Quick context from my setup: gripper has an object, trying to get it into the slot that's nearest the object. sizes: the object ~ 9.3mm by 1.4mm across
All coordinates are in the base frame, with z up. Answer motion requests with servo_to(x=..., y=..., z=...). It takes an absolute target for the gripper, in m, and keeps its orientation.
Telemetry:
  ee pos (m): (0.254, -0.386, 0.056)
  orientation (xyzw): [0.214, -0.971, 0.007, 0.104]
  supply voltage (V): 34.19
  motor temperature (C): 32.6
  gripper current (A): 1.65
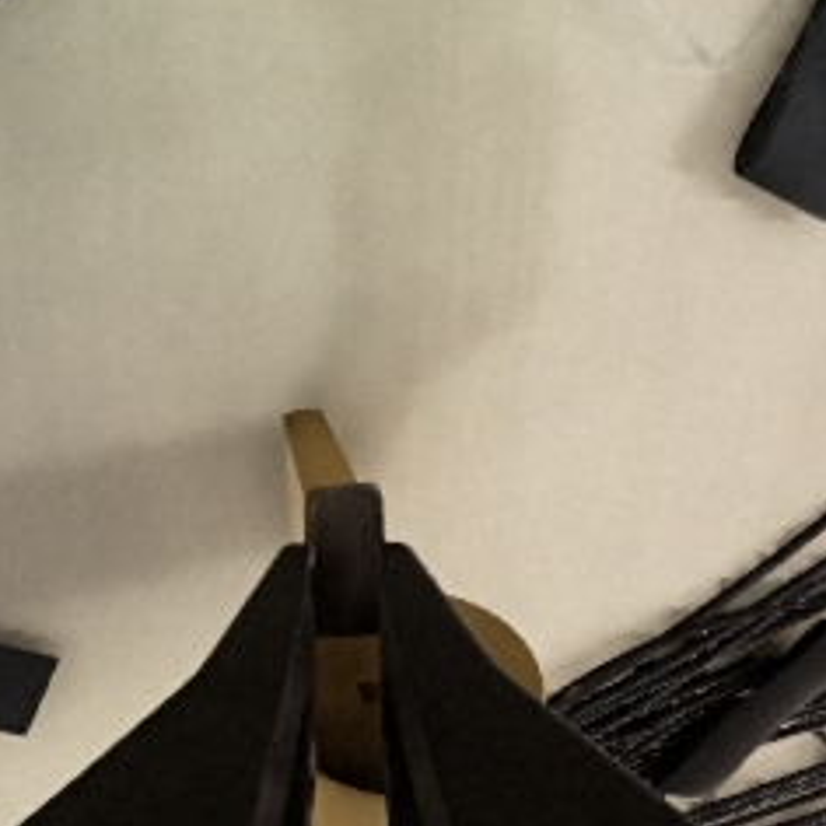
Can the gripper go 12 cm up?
servo_to(x=0.254, y=-0.386, z=0.176)
